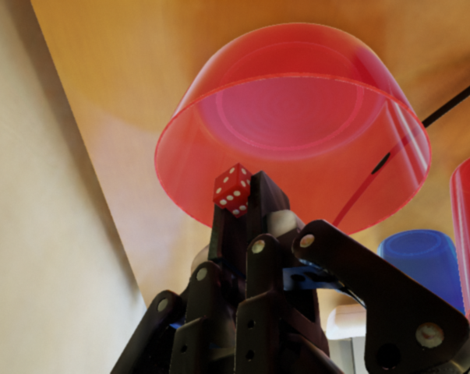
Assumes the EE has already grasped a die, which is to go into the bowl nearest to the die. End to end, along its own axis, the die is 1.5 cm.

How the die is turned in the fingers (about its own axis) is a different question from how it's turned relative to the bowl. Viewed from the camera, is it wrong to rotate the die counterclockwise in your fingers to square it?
Yes

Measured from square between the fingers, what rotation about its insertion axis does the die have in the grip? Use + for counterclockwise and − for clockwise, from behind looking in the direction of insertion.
5°

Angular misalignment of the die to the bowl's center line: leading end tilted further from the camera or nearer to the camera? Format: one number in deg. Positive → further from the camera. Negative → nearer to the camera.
+12

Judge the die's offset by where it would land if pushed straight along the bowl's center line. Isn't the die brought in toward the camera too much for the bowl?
Yes

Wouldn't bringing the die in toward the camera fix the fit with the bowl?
No
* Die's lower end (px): (237, 179)
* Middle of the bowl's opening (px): (287, 178)
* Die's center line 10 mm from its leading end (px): (236, 195)
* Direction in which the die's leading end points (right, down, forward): [0.03, -0.68, 0.74]
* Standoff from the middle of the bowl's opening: 6 mm
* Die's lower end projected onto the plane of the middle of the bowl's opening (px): (238, 168)
